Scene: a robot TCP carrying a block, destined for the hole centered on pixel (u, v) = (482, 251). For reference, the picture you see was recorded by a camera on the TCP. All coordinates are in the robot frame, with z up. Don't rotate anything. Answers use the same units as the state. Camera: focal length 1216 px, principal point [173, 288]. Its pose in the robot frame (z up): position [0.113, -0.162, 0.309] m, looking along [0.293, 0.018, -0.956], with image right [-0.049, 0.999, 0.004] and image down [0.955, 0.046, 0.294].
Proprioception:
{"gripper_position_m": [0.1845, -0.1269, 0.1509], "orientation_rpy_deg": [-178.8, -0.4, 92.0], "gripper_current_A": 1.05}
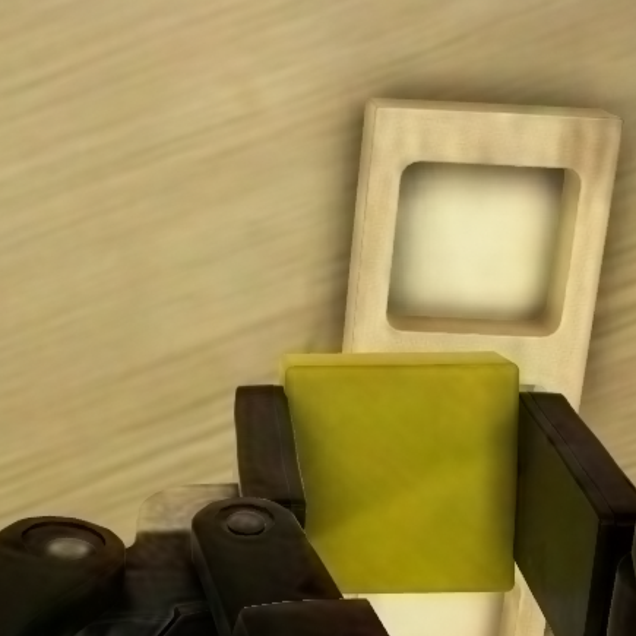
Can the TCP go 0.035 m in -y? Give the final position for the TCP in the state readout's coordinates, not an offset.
[0.1845, -0.1619, 0.1509]
